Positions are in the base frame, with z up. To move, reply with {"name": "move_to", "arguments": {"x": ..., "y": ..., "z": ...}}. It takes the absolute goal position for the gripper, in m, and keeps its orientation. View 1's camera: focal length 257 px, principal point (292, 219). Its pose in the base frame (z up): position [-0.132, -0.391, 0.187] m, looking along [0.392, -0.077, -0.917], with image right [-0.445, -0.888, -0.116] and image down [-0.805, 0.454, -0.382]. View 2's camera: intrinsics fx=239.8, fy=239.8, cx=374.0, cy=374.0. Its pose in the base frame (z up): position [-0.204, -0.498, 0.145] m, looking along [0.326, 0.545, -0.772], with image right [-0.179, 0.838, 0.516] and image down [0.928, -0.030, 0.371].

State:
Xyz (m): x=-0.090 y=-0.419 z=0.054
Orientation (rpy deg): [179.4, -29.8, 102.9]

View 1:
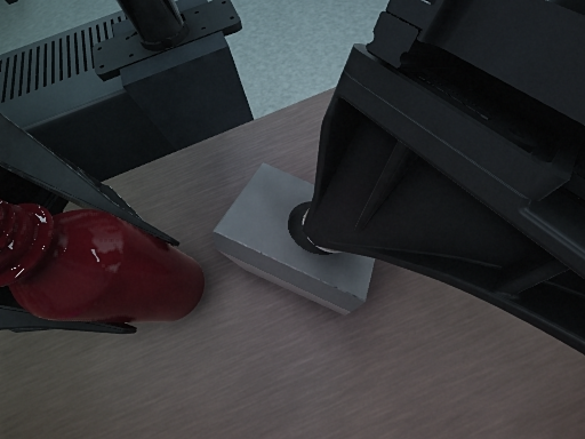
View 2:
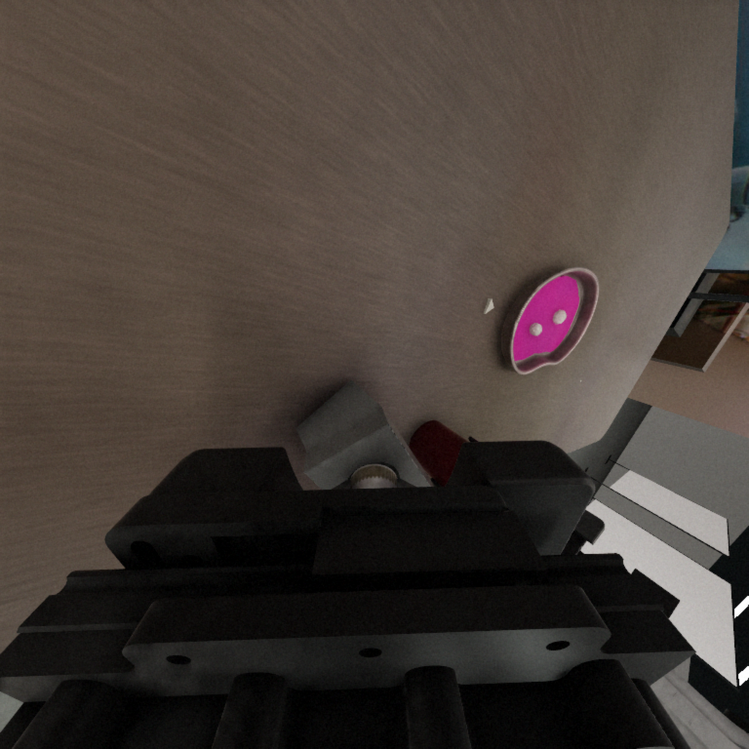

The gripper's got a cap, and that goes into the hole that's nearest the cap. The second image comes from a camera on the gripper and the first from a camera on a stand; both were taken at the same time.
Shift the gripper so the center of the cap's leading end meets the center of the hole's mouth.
{"name": "move_to", "arguments": {"x": -0.085, "y": -0.416, "z": 0.051}}

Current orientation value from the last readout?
[179.4, -29.8, 102.9]
